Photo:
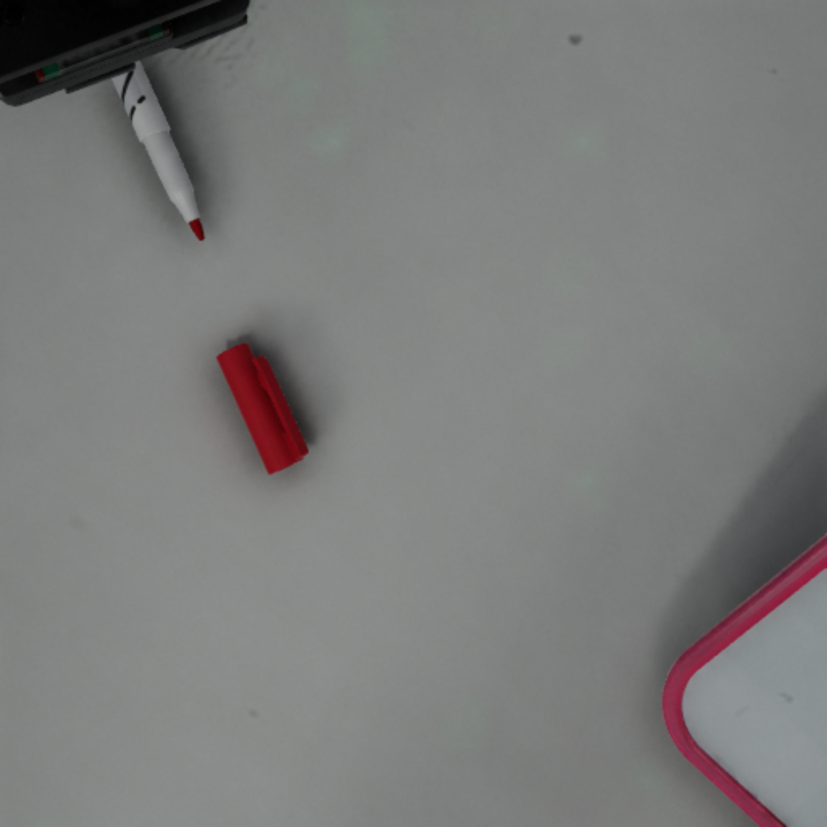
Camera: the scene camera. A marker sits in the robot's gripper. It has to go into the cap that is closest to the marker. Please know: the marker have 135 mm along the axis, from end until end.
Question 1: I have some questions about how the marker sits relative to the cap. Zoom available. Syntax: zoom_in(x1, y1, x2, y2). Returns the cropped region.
zoom_in(50, 140, 380, 470)
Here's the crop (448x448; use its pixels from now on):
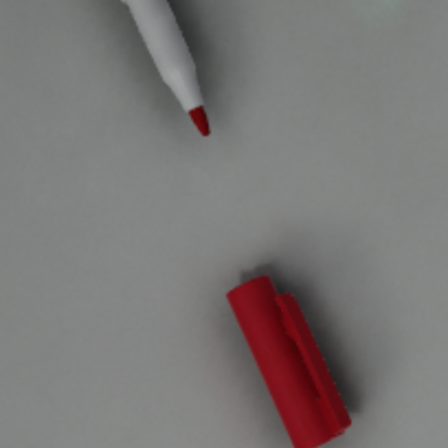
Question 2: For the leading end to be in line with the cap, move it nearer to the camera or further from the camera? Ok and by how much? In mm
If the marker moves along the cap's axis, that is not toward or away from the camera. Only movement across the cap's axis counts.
Unclear from this view: somewhere between 9.0 mm nearer and 9.0 mm further. I'd look again from closer, or from another side.
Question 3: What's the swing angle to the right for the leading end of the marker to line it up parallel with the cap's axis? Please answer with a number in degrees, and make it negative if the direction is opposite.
+1
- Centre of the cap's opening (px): (247, 284)
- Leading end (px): (207, 135)
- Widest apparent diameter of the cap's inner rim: 41 px
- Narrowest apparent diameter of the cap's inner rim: 5 px
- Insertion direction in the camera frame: [0.43, 0.90, -0.03]
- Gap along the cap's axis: 34.2 mm
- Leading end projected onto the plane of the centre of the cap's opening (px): (271, 272)
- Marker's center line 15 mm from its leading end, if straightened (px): (179, 76)
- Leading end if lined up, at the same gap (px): (182, 148)
